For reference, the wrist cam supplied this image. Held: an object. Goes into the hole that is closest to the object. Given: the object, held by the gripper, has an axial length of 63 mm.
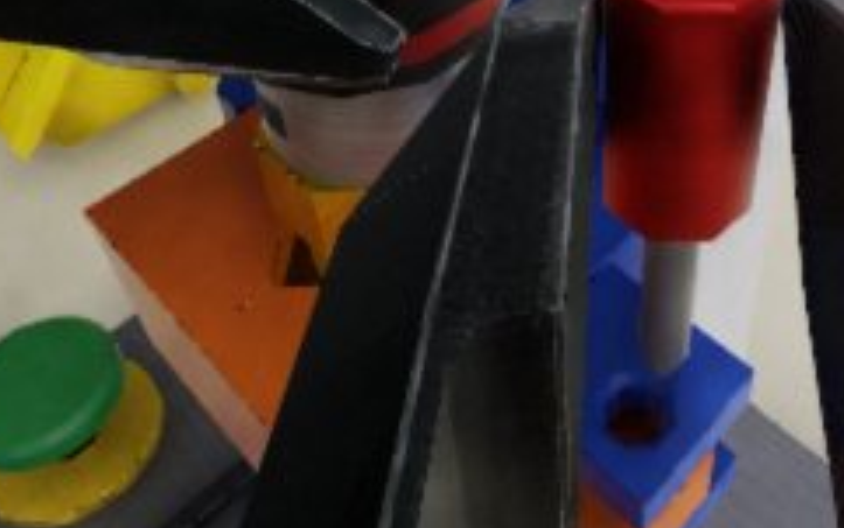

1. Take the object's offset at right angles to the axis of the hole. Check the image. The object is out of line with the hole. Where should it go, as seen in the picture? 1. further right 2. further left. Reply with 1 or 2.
2

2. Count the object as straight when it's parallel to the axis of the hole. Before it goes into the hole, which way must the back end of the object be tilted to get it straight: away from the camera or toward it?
The back end must be tilted 3° toward the camera.

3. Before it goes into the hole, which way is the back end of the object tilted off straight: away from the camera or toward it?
The back end is tilted 3° away from the camera.

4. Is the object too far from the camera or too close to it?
Too far from the camera, by 4.9 mm.

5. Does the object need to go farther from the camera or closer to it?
Closer to the camera, by 4.9 mm.

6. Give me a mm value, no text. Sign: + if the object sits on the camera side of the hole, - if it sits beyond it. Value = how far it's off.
-4.9
